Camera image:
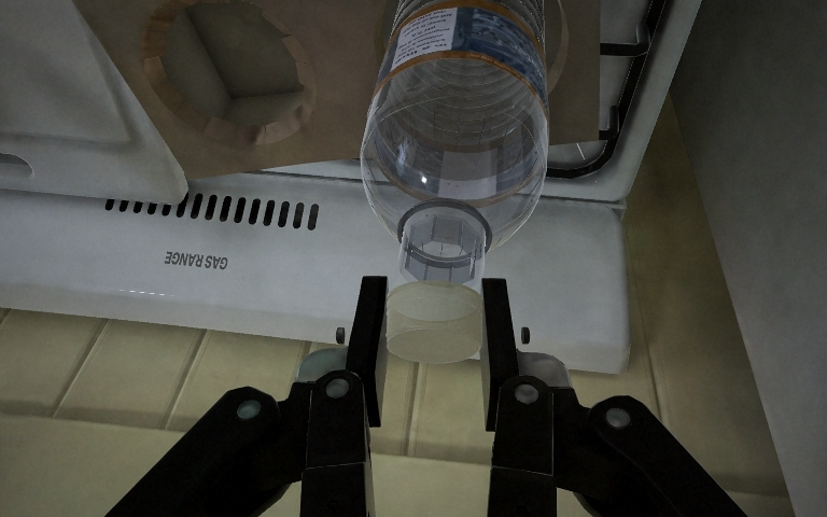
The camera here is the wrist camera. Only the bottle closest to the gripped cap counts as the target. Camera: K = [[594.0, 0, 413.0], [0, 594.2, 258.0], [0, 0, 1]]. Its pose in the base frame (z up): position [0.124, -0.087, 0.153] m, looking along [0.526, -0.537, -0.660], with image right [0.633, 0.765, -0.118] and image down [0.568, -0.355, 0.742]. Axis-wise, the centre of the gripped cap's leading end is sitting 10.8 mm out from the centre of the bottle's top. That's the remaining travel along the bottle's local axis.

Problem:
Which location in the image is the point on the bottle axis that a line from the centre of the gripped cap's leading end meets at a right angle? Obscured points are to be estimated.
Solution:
[437, 293]
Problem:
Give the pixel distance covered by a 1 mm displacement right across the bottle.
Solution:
3.5
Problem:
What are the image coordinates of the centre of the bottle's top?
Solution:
[440, 264]
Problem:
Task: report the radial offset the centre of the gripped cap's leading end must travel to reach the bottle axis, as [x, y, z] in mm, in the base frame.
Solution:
[-2.8, 3.4, 0.0]
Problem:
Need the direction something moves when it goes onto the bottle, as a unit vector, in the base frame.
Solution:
[0.00, 0.00, -1.00]
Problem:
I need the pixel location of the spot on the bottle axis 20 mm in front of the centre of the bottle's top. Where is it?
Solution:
[434, 320]
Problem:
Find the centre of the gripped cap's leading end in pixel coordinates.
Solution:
[434, 303]
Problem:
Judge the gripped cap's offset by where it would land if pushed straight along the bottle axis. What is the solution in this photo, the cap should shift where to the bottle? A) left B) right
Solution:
B
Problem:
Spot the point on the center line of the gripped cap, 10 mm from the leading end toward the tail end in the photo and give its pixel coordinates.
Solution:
[433, 336]
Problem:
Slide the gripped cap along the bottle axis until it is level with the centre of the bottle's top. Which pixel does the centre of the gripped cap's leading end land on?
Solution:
[437, 273]
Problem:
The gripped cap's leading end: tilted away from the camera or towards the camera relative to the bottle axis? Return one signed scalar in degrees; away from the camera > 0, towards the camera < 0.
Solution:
-11.5
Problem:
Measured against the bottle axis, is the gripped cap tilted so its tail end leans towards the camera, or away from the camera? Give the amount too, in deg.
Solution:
away, 11.5 deg
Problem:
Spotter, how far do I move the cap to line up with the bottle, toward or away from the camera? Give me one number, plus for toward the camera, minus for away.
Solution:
+4 mm
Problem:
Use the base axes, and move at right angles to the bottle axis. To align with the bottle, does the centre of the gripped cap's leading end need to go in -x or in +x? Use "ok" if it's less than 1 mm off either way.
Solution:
-x
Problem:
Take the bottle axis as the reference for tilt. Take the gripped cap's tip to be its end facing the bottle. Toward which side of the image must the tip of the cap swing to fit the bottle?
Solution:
Right
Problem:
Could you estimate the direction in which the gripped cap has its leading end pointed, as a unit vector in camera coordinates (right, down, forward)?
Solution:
[0.04, -0.87, 0.50]
